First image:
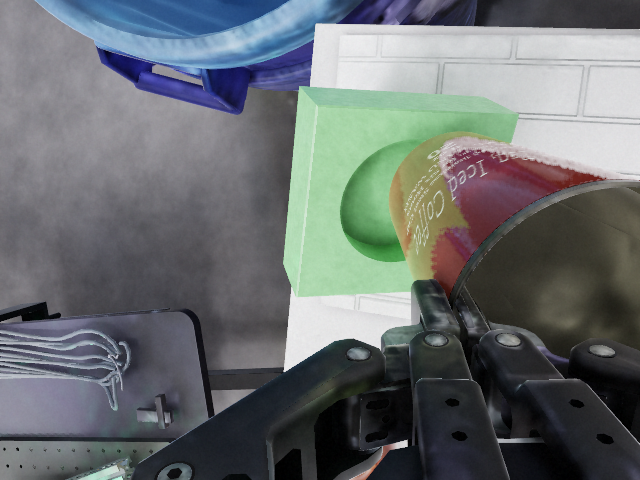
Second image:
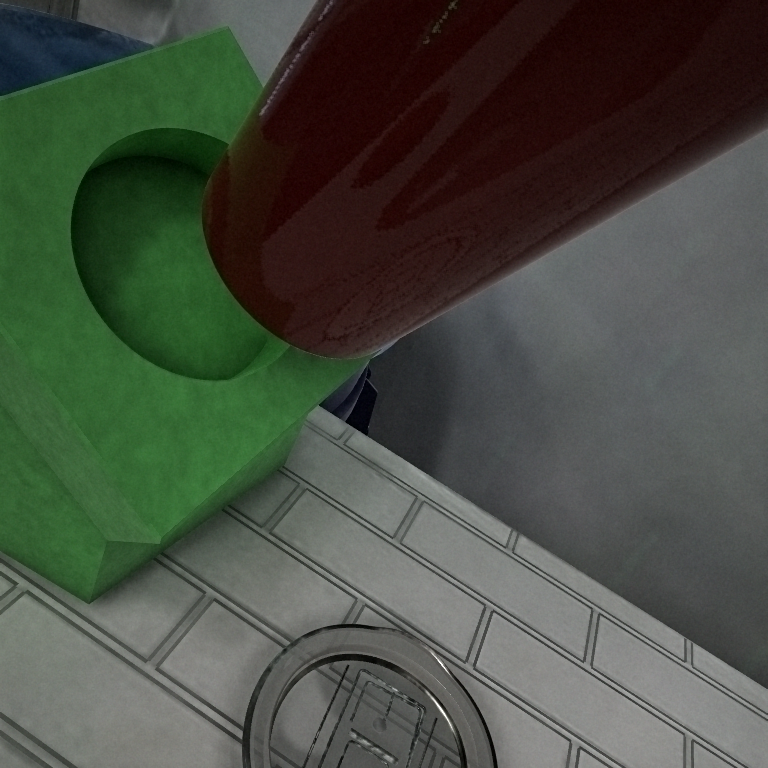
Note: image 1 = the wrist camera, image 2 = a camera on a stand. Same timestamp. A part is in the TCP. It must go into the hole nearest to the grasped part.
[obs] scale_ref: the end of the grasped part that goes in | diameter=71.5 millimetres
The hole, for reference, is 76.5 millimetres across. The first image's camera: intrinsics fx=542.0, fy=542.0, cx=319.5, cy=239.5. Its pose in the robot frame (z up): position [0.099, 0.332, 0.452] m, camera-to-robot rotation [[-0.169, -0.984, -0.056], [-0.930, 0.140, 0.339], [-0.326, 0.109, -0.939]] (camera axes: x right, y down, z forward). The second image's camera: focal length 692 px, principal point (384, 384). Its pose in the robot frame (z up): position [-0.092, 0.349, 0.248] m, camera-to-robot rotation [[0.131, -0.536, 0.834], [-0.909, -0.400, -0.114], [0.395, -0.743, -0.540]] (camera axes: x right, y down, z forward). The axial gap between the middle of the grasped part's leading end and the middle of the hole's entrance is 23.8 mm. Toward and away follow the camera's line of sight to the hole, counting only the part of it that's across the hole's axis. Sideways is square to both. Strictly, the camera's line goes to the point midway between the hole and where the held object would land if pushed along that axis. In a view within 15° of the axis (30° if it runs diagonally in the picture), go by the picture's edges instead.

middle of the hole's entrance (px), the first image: (404, 204)
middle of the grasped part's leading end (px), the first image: (452, 196)
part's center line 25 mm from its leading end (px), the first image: (467, 210)
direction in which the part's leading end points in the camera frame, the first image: [-0.06, -0.34, 0.94]
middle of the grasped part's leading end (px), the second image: (310, 253)
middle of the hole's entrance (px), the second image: (205, 253)
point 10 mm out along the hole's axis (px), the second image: (221, 243)
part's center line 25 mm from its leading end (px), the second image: (360, 205)
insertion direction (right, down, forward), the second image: [-0.65, 0.15, 0.75]
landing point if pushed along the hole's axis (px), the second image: (267, 274)
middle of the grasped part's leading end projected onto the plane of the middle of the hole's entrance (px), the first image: (433, 179)
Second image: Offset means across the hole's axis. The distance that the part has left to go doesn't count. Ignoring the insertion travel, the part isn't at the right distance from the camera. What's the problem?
It's too far from the camera.
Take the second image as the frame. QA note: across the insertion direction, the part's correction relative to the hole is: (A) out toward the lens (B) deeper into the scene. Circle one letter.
A
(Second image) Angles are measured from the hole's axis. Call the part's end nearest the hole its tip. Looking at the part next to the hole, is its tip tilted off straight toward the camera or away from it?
Its tip is tilted off toward the camera.
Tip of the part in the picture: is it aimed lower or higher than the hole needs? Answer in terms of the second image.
lower
